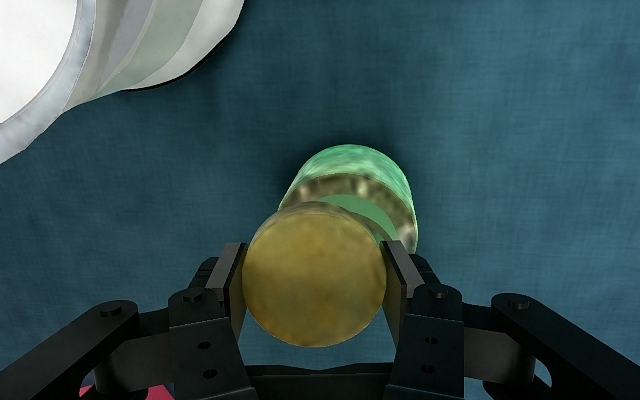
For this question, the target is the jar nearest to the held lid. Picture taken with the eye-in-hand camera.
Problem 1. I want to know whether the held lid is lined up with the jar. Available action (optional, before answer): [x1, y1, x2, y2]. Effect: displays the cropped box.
[200, 100, 470, 370]
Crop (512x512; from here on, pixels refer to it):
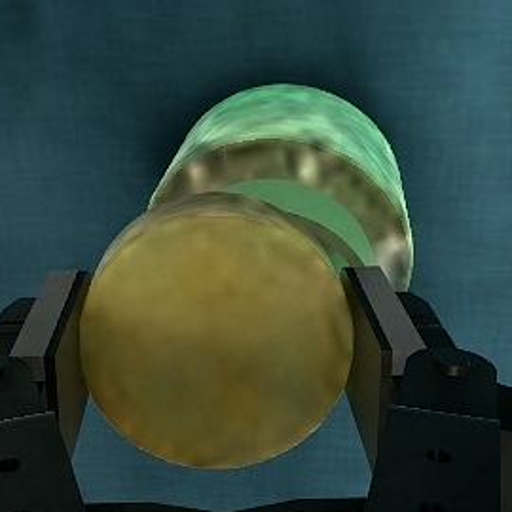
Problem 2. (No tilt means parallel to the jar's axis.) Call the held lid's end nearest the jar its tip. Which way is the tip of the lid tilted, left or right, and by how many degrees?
Left, 7 degrees
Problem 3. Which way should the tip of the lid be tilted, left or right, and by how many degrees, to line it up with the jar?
Right, 7 degrees
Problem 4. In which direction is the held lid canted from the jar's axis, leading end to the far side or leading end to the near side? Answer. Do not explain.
far side
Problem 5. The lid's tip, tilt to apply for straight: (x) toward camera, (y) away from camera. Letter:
x
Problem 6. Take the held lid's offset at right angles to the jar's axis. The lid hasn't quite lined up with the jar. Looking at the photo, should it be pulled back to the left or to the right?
It should be pulled back to the right.
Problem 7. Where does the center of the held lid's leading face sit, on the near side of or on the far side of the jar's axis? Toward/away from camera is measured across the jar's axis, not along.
near side
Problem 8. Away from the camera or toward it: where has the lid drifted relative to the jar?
Toward it
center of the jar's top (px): [266, 304]
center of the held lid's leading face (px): [215, 314]
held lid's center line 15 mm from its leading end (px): [216, 347]
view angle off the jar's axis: 34°
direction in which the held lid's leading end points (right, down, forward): [-0.02, -0.24, 0.97]
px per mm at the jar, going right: 5.1
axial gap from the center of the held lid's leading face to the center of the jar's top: 9 mm
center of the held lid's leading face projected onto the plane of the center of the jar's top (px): [222, 288]
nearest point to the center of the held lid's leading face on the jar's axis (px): [261, 331]
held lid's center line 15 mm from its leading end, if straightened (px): [202, 364]
